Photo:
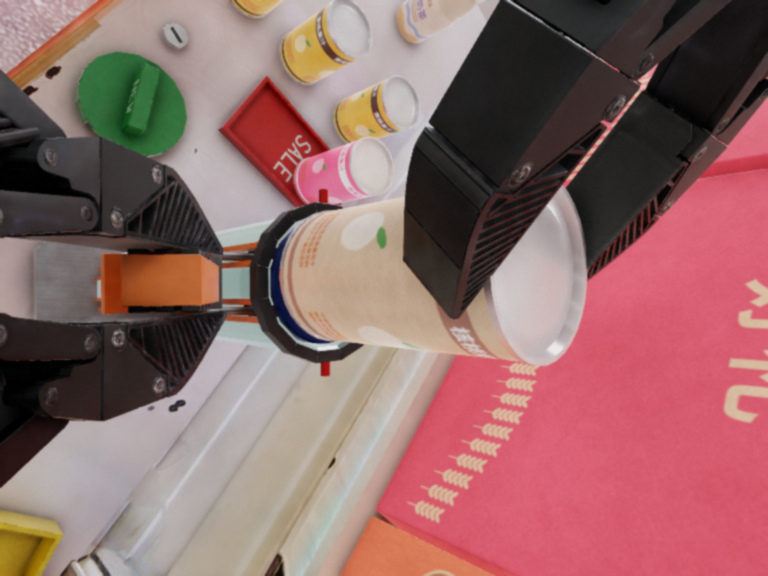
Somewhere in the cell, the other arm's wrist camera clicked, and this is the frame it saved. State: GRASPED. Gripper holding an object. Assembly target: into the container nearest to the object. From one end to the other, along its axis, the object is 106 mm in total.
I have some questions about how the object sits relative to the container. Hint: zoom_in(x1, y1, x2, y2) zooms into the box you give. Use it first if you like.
zoom_in(260, 80, 660, 480)
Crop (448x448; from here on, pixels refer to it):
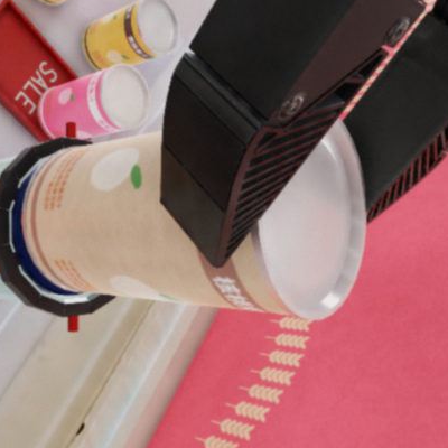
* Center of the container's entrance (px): (77, 226)
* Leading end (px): (84, 219)
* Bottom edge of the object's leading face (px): (87, 292)
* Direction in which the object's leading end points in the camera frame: [-0.70, 0.01, 0.72]
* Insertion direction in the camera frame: [-0.68, 0.01, 0.73]
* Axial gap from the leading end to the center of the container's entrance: 9.7 mm
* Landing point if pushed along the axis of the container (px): (70, 220)
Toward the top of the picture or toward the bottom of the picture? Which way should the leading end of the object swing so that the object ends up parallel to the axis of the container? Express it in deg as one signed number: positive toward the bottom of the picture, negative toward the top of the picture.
+0.5
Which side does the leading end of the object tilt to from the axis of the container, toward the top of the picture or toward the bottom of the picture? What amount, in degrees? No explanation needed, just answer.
0.5° up
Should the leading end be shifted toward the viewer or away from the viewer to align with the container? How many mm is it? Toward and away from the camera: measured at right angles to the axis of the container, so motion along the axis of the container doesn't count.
3.2 mm away
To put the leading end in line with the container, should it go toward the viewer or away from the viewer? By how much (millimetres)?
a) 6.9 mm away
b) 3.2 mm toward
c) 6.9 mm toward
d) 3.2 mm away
d
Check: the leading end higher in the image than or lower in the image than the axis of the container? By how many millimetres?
3.0 mm higher
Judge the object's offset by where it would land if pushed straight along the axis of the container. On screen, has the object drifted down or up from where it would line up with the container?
Up
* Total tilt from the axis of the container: 1.0°
